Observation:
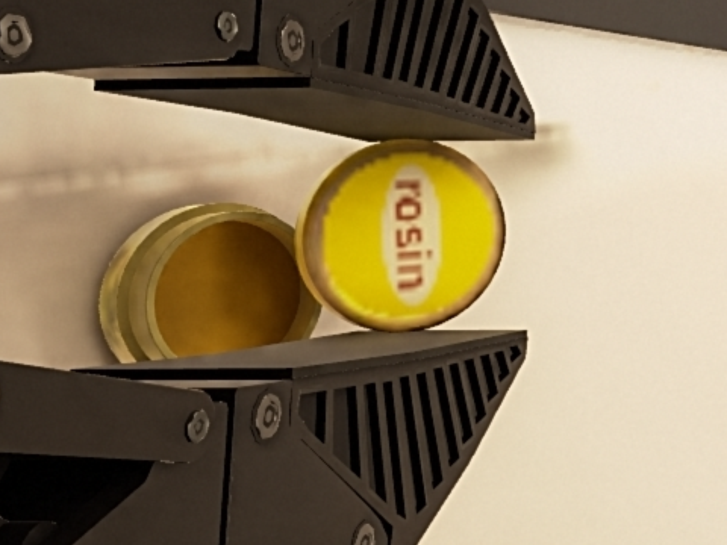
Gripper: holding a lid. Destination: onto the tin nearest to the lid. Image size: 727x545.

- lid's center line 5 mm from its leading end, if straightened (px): [415, 234]

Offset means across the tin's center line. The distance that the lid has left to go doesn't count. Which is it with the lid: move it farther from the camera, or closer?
Move it closer to the camera, 16.0 mm.
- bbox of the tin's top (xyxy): [144, 210, 325, 383]
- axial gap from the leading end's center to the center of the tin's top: 0.0178 m
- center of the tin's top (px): [239, 296]

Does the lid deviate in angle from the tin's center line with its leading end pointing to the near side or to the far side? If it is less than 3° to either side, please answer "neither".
far side

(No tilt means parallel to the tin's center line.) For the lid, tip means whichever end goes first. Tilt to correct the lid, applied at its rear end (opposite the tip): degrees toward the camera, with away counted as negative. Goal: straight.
-17°
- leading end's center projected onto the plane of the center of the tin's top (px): [342, 238]
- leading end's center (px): [398, 235]
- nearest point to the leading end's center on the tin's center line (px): [294, 296]
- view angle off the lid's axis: 12°
